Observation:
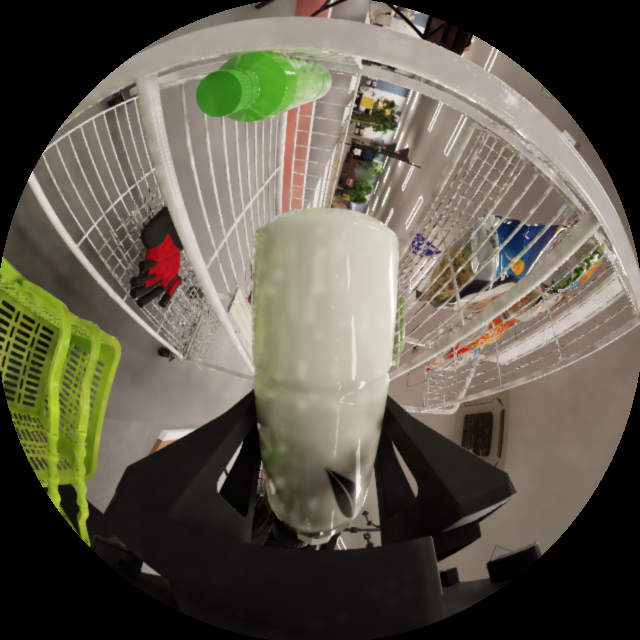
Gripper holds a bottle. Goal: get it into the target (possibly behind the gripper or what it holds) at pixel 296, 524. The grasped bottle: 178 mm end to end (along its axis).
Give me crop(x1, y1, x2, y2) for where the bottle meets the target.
crop(230, 430, 390, 590)
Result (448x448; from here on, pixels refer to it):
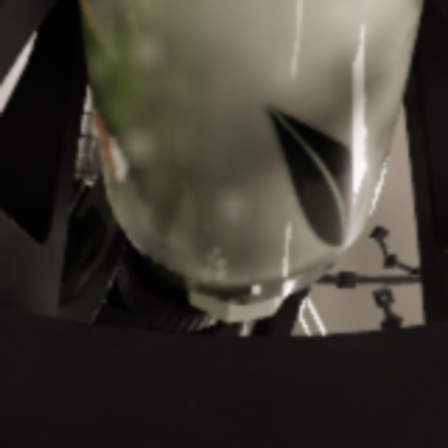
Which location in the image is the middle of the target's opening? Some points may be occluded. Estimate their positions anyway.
(187, 263)
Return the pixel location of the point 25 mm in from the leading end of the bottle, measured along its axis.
(239, 231)
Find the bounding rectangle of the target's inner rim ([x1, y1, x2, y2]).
[131, 221, 241, 308]
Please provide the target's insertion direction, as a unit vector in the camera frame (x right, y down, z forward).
[-0.25, 0.96, 0.14]
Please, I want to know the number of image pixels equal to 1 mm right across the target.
3.9
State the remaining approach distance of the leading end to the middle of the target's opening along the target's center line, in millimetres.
6 mm
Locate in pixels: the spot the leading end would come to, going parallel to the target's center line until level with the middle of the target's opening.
(232, 288)
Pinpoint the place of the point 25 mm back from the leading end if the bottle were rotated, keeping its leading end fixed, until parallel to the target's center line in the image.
(265, 234)
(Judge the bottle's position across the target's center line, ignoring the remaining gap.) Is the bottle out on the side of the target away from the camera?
No
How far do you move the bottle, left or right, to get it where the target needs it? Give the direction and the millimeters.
13 mm left
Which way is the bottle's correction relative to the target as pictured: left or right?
Left
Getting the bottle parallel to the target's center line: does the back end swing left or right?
right
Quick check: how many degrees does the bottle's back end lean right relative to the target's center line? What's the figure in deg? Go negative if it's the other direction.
-12.4
